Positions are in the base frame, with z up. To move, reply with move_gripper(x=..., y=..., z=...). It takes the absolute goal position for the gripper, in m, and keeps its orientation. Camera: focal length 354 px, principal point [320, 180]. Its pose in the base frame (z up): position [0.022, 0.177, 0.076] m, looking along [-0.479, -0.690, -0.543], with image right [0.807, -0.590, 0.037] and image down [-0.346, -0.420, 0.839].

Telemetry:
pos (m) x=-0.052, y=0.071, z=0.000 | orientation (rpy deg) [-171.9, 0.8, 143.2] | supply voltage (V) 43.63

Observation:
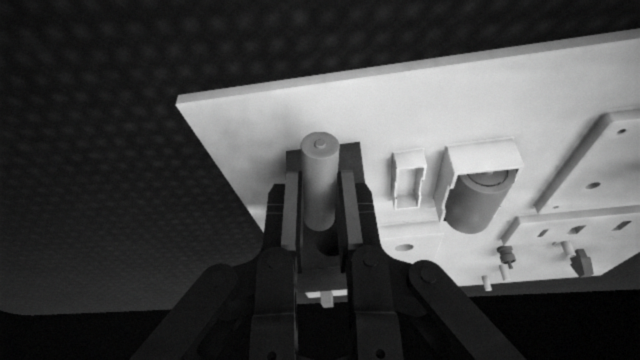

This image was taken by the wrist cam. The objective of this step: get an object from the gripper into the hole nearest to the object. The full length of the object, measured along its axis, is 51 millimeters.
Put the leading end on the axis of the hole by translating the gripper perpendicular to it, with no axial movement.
move_gripper(x=-0.048, y=0.069, z=0.007)
